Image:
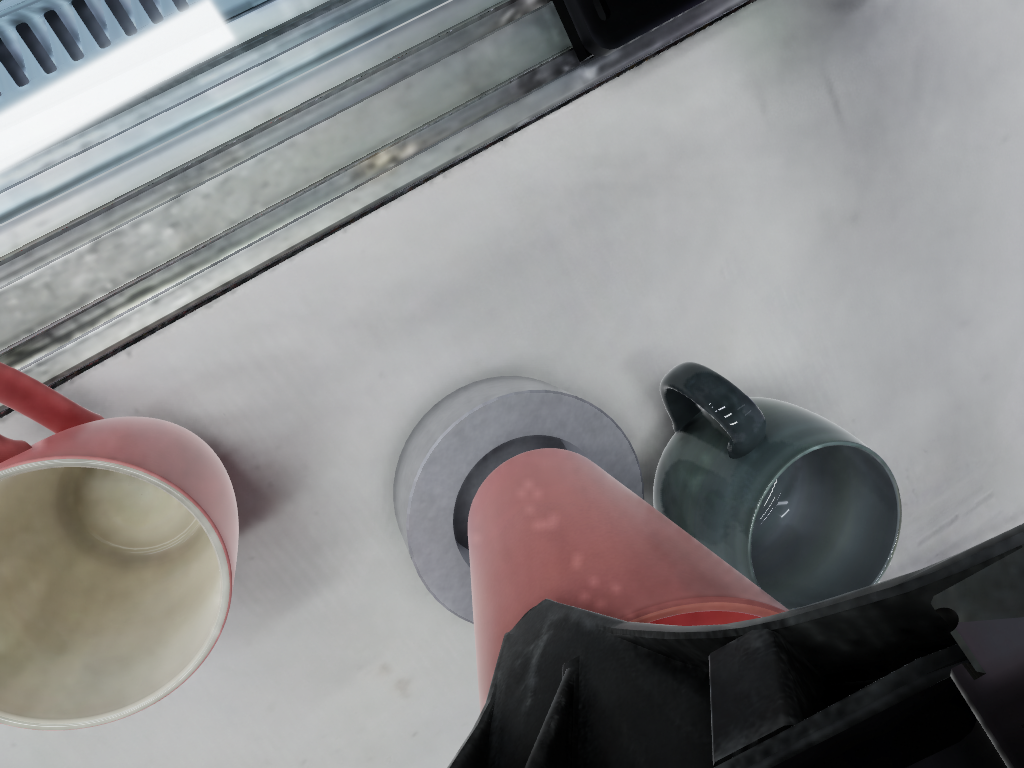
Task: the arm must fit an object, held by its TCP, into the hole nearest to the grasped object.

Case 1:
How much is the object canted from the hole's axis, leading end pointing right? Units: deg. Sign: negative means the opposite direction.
+5.8
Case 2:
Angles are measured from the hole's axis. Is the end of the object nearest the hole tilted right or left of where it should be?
right
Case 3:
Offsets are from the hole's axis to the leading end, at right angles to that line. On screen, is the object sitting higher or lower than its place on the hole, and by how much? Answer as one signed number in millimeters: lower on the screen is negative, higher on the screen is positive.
+7.9 mm
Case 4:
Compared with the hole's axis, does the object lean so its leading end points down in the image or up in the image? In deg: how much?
Up, 5.6 degrees
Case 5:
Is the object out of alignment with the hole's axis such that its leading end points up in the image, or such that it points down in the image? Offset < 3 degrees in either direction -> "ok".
Up
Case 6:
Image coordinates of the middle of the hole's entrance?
(532, 513)
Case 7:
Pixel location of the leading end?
(541, 517)
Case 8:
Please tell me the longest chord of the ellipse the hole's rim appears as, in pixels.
162 px
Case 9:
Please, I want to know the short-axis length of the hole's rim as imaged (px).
143 px
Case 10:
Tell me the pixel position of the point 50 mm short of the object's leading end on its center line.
(577, 583)
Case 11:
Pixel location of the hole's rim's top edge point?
(532, 435)
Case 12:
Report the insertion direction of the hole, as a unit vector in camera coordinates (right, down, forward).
[-0.30, -0.16, 0.94]
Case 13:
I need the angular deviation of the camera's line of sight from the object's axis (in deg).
29.6 degrees
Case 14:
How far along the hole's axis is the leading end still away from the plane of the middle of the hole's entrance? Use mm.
25.5 mm
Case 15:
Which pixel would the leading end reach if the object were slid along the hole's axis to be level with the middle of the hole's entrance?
(522, 497)
